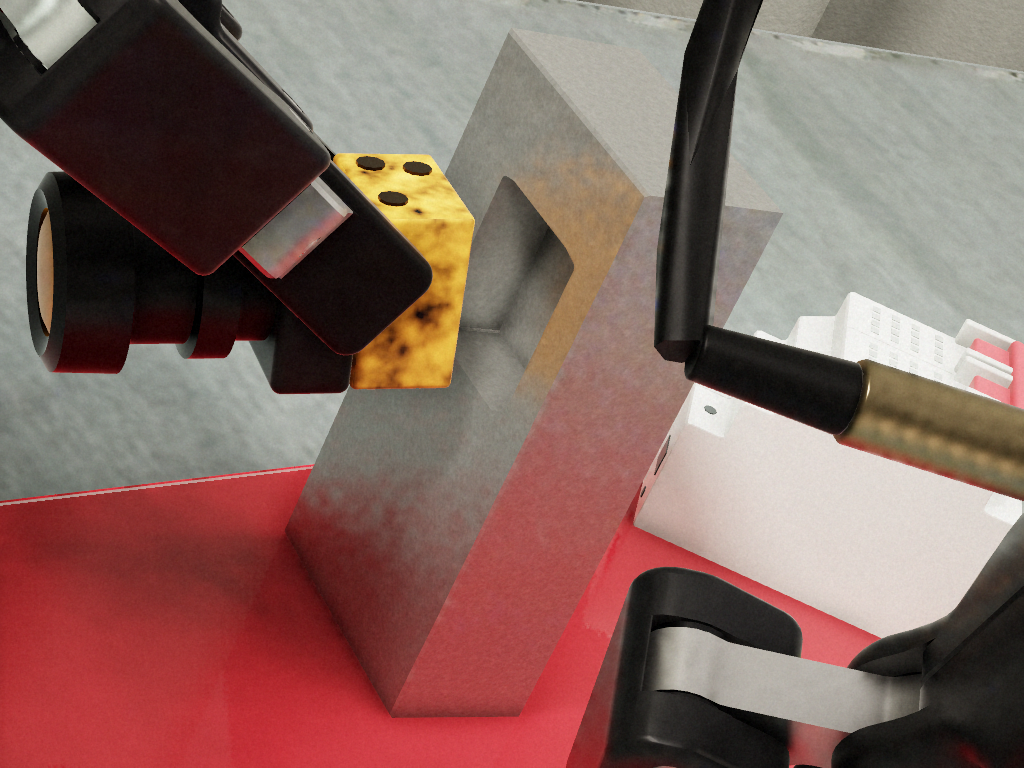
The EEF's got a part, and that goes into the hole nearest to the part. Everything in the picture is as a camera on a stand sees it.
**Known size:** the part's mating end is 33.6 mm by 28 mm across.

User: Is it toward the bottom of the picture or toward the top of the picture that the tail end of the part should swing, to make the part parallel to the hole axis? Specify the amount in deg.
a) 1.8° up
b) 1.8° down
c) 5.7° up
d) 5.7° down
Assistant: c

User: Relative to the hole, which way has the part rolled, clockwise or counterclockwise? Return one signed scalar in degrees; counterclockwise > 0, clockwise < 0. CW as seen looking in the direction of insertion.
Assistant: 8.8

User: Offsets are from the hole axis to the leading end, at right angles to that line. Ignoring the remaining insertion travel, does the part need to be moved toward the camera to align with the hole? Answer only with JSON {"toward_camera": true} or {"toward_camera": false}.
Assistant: {"toward_camera": true}

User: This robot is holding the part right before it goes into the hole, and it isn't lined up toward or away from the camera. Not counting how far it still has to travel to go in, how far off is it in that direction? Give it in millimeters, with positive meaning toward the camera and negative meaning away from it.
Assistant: -5.3 mm

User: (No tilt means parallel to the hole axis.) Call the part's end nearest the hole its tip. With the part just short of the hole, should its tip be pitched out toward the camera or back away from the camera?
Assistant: Back away from the camera

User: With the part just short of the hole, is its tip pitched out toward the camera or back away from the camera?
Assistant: Out toward the camera

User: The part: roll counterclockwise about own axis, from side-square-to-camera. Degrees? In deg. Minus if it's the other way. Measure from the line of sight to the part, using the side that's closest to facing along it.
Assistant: -25.6

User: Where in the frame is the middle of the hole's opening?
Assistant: (502, 295)

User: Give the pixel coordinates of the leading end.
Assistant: (441, 270)

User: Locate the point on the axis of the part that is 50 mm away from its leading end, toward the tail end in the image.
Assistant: (161, 270)

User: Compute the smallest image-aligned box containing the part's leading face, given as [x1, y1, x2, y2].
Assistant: [408, 152, 477, 390]

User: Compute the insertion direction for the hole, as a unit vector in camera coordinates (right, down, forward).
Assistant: [0.82, 0.06, 0.57]

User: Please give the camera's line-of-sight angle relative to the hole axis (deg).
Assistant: 55.6°

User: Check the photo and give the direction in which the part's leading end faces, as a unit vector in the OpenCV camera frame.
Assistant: [0.94, -0.02, 0.33]

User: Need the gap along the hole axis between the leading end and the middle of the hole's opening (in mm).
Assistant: 9.9 mm

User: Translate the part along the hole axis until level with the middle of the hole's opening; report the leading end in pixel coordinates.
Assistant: (488, 275)
